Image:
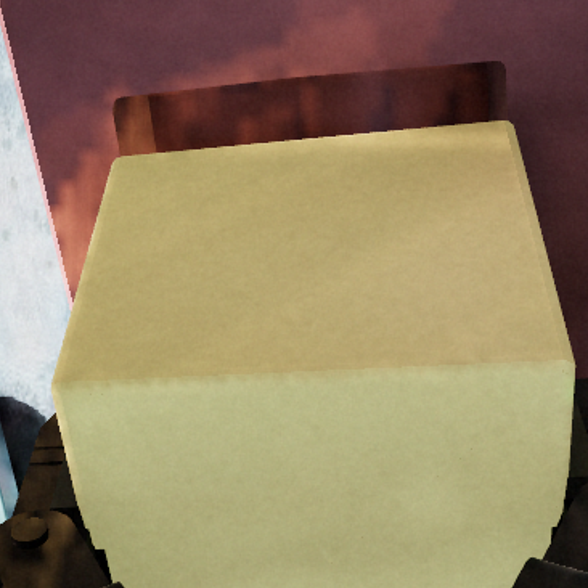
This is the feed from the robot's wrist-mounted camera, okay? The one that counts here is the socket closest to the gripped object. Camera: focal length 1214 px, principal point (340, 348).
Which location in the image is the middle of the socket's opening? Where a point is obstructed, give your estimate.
(322, 260)
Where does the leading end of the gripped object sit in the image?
(322, 304)
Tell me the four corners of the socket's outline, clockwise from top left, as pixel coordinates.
(98, 96), (505, 56), (516, 400), (168, 430)
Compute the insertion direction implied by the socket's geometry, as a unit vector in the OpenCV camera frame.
[0.00, -0.51, 0.86]
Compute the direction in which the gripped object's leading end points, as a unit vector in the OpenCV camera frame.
[-0.03, -0.59, 0.81]
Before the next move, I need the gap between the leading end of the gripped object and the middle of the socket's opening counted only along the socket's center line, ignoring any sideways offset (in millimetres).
7 mm
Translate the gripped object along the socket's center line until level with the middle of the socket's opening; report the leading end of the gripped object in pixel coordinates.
(322, 288)
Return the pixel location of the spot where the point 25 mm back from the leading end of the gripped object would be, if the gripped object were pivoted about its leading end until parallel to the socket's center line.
(320, 371)
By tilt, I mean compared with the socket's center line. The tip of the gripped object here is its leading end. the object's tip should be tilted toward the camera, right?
no
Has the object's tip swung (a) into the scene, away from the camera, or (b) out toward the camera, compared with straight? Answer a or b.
b
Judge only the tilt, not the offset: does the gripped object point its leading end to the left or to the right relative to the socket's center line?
Left
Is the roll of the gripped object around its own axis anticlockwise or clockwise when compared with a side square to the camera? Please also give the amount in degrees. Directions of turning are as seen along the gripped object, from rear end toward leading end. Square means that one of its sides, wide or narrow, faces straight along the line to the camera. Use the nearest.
Anticlockwise, 3.3 degrees
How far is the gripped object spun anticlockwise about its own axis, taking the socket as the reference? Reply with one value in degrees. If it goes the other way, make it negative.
-1.5
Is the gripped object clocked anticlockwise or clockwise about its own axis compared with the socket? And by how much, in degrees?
Clockwise, 1.5 degrees
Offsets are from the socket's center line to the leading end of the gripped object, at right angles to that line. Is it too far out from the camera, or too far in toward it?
Too far out from the camera, 6 mm.
